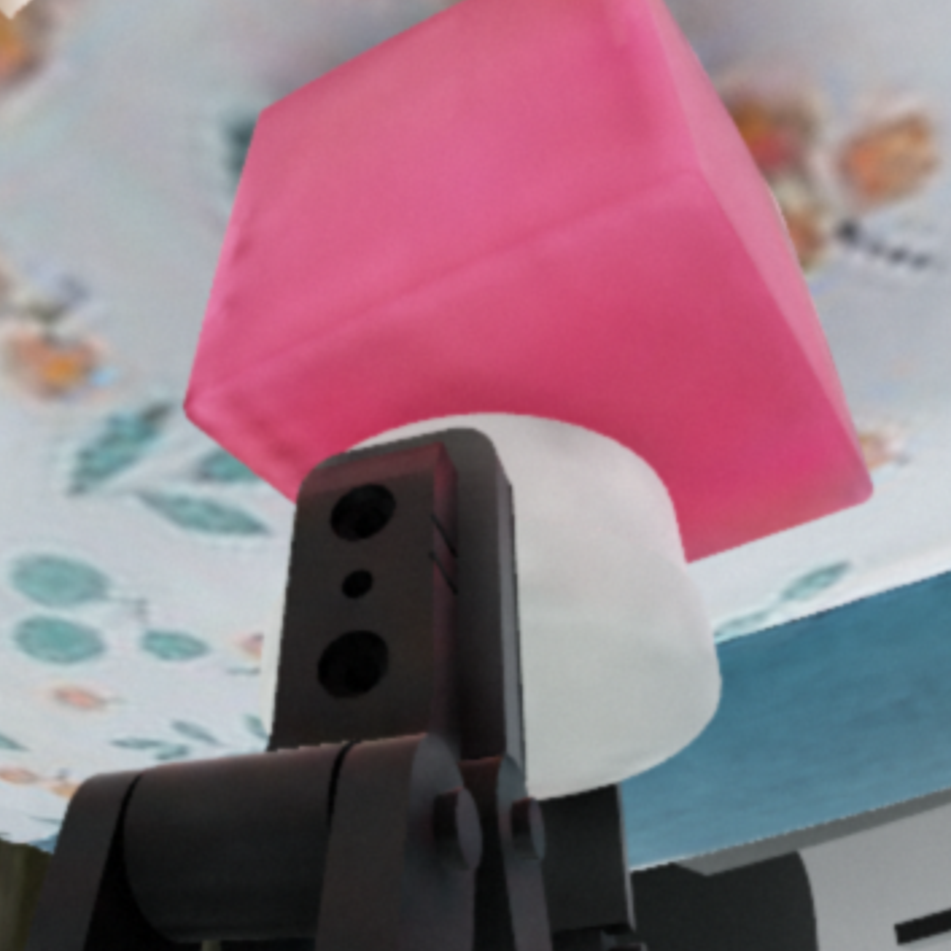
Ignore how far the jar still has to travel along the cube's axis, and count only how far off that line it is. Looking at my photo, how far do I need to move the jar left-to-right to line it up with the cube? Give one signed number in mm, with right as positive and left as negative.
+11 mm
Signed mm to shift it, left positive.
-11 mm
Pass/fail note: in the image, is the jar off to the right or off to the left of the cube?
Off to the left
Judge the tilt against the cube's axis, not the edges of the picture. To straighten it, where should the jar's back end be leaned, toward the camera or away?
It should be leaned away from the camera.
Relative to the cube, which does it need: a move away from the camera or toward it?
toward
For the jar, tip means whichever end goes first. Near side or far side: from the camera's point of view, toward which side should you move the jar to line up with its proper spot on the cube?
Near side
